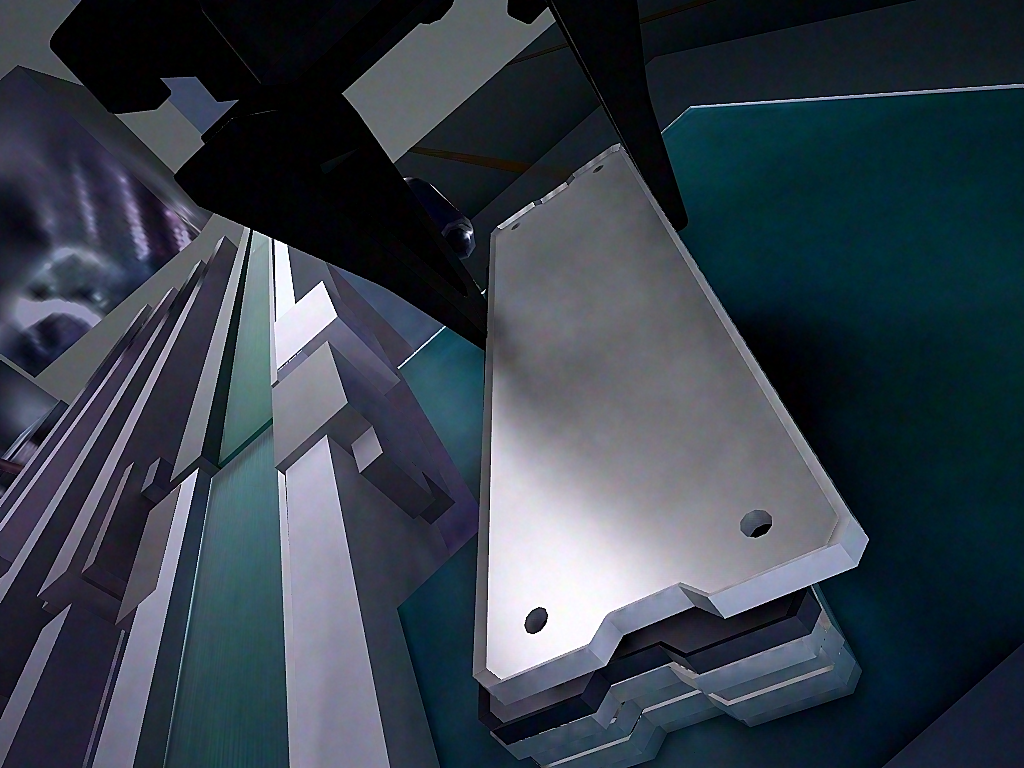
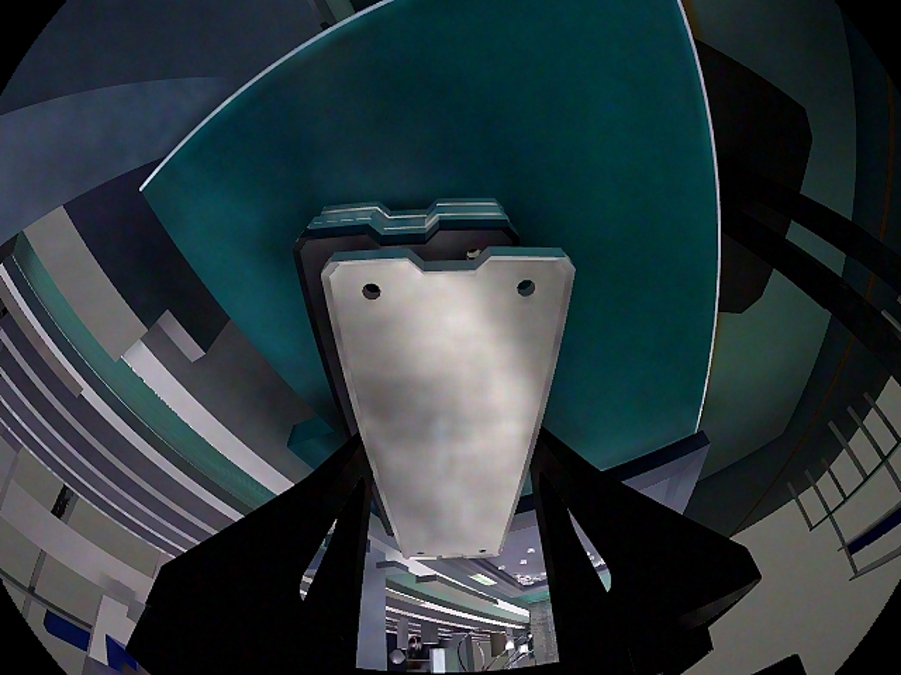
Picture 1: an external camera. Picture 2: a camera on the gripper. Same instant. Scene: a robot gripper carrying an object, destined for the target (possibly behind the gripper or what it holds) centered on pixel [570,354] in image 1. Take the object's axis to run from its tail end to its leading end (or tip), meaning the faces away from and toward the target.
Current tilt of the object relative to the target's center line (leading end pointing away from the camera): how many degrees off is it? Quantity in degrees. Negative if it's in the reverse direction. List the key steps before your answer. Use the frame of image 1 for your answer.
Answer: If it were straight, the object would be seen about 62° from end-on
It's seen about 63° from end-on
Its tail end leans 63 - 62 = 1° away from the camera, so its leading end points toward the camera
Answer: -1
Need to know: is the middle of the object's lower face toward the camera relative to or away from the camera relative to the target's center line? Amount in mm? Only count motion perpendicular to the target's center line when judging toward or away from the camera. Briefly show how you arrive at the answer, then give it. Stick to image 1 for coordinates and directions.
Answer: Image 1: leading end at (586, 314), target at (570, 354)
Image 2: leading end at (450, 476), target at (423, 454)
Let g be the gap along the axis, d the offset away from image 1's camera, and s the offset to the right in image 1
s ≈ 8.6 mm
In image 1 it looks 5.1 mm out along the axis: 0.86 g + 0.5 d - 0.02 s = 5.1
In image 2 it looks 8.0 mm out along the axis: 0.83 g - 0.54 d - 0.16 s = 8.0
Solving: g = 8.6 mm, d = -4.2 mm
Answer: Toward, 4.2 mm
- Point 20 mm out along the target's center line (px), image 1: (524, 294)
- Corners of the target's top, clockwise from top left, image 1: (486, 268), (611, 185), (823, 613), (478, 743)
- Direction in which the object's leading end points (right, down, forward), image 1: [0.58, 0.67, 0.47]
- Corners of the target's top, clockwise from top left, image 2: (289, 236), (521, 224), (482, 532), (387, 535)
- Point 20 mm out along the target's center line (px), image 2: (424, 503)
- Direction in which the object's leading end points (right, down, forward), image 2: [-0.04, -0.59, 0.81]
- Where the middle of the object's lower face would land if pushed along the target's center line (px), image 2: (449, 456)
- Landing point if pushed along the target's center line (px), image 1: (605, 340)
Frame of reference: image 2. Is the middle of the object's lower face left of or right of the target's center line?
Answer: Right
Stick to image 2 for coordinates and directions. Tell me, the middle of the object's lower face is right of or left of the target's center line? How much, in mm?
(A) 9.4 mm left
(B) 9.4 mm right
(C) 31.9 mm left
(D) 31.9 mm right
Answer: B
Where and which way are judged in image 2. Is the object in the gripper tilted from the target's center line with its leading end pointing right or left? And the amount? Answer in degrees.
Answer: Right, 1°
